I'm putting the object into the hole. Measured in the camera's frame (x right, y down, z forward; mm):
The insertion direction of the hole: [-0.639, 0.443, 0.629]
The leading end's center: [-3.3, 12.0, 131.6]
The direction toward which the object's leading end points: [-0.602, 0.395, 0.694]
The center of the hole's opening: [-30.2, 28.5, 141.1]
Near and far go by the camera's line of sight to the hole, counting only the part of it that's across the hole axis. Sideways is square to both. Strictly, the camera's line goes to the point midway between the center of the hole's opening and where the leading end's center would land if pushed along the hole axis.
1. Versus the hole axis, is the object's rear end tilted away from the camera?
No

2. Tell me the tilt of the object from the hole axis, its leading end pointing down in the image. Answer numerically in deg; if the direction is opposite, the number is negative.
-1

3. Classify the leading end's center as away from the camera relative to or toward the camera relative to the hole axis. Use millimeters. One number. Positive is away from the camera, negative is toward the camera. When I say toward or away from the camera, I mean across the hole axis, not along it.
12.5
